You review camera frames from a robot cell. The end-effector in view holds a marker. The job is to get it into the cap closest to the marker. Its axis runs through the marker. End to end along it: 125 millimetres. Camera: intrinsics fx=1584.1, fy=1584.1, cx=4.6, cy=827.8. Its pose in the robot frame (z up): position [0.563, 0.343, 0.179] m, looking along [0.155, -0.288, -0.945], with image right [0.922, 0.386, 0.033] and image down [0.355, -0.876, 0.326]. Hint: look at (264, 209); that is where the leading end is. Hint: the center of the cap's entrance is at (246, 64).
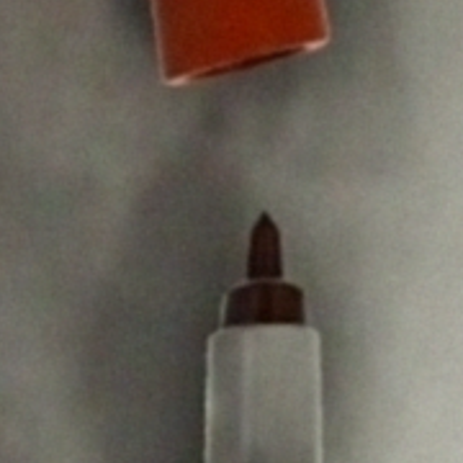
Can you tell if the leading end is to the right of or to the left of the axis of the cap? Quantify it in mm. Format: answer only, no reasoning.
0 mm
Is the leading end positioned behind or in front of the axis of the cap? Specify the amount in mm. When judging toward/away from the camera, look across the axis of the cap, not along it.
Unclear from this view: somewhere between 10 mm in front and 4 mm behind. I'd look again from closer, or from another side.
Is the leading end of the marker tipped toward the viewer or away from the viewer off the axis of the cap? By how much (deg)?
15° away
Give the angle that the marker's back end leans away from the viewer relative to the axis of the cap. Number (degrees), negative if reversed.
-15
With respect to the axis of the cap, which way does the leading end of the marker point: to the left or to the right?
right
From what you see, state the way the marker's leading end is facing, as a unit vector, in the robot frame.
[-0.38, 0.90, -0.22]
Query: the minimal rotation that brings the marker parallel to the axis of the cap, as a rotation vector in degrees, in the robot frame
[11, 7, 13]
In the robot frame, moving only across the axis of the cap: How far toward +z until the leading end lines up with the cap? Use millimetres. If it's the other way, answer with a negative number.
-3
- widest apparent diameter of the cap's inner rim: 126 px
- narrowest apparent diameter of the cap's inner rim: 10 px
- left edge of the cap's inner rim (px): (185, 79)
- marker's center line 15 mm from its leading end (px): (263, 364)
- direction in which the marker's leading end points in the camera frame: [-0.01, -0.99, -0.11]
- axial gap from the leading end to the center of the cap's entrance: 14 mm
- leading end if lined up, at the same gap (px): (269, 208)
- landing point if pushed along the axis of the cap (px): (241, 63)
